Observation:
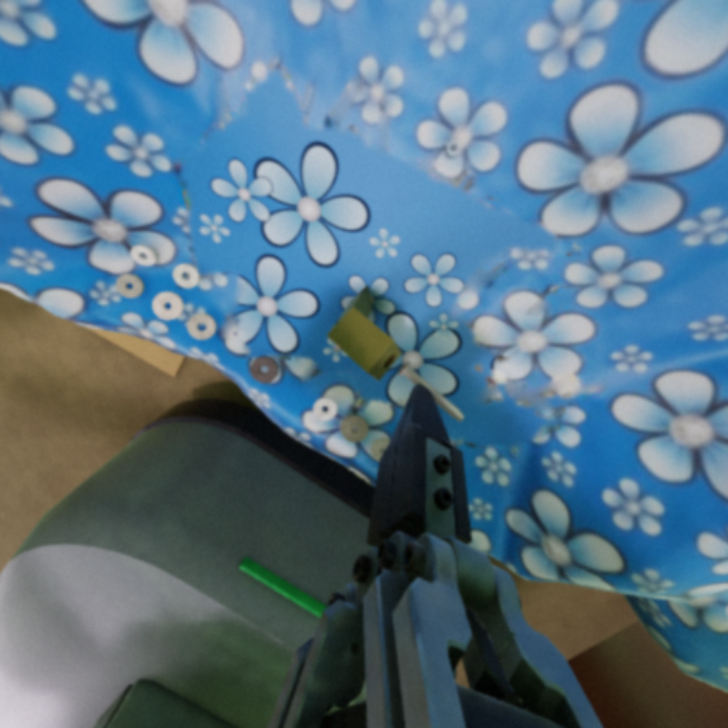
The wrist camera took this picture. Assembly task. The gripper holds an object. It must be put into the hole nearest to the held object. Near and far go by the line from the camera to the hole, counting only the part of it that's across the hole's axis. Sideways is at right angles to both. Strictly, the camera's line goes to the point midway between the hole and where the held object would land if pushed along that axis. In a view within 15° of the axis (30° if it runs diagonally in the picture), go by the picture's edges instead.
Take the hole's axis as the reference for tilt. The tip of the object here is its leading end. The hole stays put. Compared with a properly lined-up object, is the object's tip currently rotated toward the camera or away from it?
The tip is rotated 16° toward the camera.
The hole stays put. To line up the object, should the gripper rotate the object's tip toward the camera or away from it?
Rotate the tip 16° away from the camera.
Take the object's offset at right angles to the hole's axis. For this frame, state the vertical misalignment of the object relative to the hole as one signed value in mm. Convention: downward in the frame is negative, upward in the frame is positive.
+2 mm
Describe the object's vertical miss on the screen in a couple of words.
Too far up
